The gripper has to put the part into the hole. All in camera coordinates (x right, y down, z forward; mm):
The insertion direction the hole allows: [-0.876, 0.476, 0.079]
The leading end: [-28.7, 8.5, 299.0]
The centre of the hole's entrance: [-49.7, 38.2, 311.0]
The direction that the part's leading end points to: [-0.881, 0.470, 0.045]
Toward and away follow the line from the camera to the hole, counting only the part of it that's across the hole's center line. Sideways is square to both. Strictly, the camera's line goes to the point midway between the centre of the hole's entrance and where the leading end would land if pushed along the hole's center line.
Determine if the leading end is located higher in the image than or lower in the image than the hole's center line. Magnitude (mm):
16 mm higher

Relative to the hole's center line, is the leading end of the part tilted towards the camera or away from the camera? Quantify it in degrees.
2 deg towards

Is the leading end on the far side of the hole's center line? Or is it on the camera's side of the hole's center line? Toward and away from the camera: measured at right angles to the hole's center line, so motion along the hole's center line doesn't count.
Camera's side
